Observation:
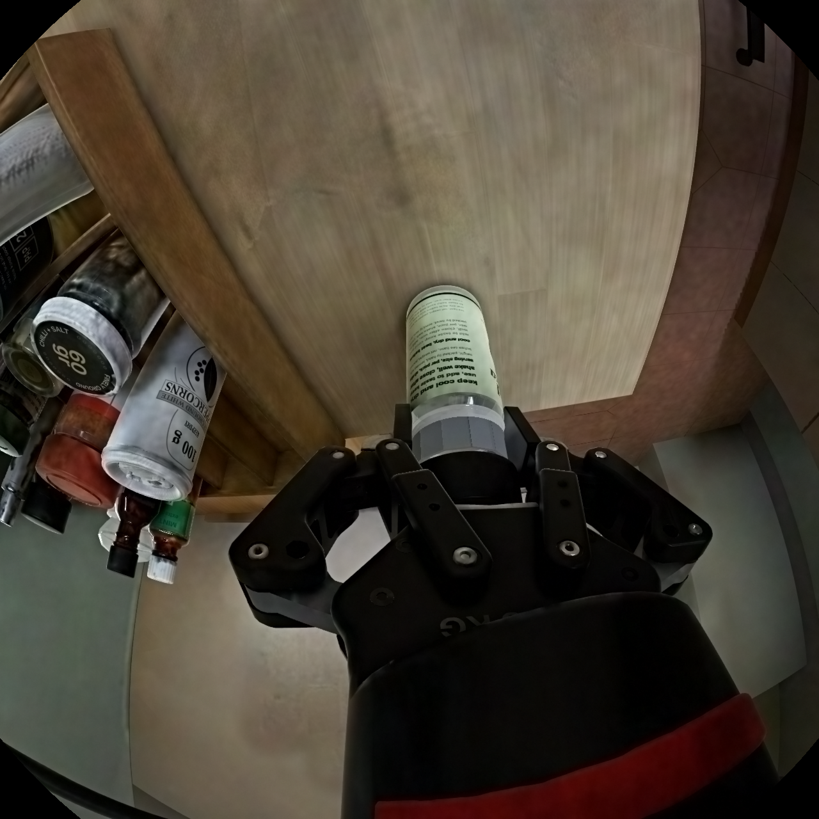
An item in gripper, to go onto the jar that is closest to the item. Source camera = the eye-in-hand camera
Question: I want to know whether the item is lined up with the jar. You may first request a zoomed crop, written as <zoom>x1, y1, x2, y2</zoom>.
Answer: <zoom>350, 390, 560, 600</zoom>
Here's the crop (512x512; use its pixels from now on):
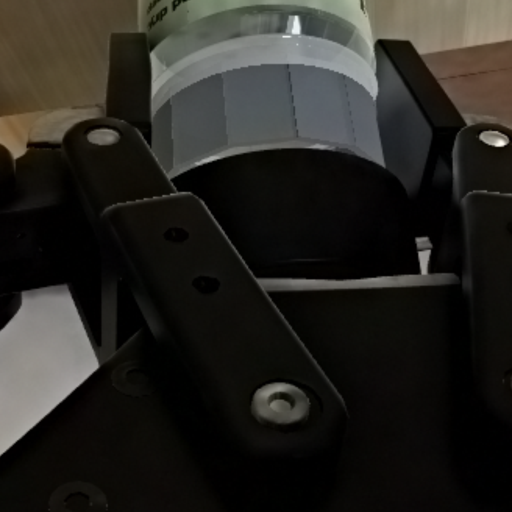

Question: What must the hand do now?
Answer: Tilt the item's back end 4° away from the viewer, pivoting on its leading end. Move the item 0.002 m away from the viewer. Then slide it straight on.
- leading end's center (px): (271, 224)
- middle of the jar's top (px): (270, 196)
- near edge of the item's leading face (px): (263, 148)
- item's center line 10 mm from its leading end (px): (276, 275)
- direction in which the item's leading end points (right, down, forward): [-0.01, -0.76, 0.65]
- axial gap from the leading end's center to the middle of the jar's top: 0.006 m
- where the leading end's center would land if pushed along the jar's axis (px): (268, 191)
